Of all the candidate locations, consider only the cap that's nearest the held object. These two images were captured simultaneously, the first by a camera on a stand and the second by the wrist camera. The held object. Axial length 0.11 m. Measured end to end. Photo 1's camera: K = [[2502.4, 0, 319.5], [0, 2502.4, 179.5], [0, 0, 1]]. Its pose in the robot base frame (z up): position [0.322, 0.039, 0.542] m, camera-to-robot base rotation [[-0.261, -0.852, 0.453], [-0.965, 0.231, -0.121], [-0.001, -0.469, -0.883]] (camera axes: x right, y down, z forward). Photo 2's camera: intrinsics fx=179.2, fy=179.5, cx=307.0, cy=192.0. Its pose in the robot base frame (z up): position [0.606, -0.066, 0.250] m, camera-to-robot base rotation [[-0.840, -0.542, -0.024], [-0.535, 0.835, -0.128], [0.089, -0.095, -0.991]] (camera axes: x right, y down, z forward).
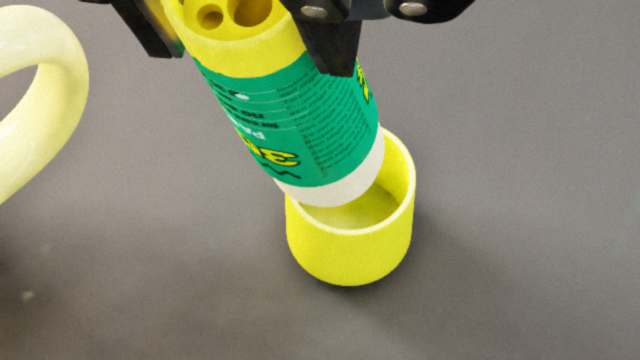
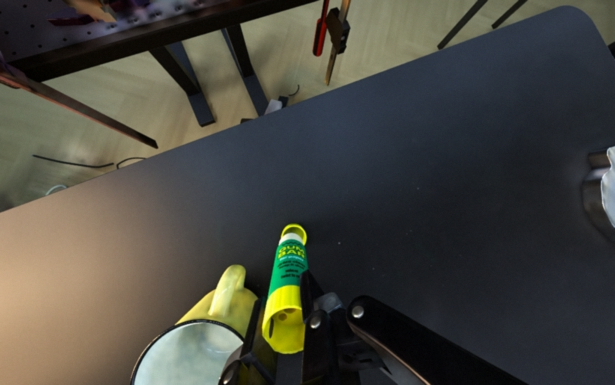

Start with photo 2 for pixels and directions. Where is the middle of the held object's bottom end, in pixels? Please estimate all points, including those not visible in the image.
[291, 243]

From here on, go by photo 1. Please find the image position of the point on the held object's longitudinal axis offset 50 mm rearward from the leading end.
[290, 82]

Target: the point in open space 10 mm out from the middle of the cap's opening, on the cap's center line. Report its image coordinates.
[350, 156]

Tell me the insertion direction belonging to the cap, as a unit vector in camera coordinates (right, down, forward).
[0.00, 0.47, 0.88]

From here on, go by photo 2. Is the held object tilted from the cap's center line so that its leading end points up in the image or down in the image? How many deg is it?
Up, 14°

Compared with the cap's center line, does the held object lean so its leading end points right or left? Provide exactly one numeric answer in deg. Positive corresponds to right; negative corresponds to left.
0

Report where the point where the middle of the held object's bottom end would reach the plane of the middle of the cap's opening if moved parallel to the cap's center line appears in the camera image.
[291, 241]

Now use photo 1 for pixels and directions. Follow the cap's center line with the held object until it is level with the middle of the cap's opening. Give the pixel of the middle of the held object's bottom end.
[329, 179]

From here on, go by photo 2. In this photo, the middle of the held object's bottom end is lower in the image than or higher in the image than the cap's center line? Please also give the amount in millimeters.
Lower, 3.8 mm

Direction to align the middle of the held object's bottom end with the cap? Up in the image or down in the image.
Up

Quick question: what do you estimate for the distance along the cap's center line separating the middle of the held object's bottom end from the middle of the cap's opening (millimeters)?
11.2 mm

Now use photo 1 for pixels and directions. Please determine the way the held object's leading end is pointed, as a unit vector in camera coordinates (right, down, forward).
[0.17, 0.30, 0.94]

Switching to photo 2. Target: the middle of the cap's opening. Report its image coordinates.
[293, 238]

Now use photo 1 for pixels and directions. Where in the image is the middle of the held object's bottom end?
[329, 156]

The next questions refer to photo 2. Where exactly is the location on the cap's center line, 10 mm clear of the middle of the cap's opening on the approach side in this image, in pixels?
[294, 239]

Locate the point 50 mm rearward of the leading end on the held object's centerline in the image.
[290, 267]

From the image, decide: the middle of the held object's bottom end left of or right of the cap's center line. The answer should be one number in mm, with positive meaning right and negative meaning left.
-3.1

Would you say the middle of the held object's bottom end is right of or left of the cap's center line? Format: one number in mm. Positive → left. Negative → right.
+3.1

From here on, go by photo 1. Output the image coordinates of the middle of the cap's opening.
[349, 176]

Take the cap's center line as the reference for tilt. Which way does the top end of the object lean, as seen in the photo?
Left

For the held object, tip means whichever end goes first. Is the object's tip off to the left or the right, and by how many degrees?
The right, 9°

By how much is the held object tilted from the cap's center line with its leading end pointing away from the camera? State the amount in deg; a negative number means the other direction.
+10

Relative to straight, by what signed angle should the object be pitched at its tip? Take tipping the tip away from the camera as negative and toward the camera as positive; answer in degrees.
+10°
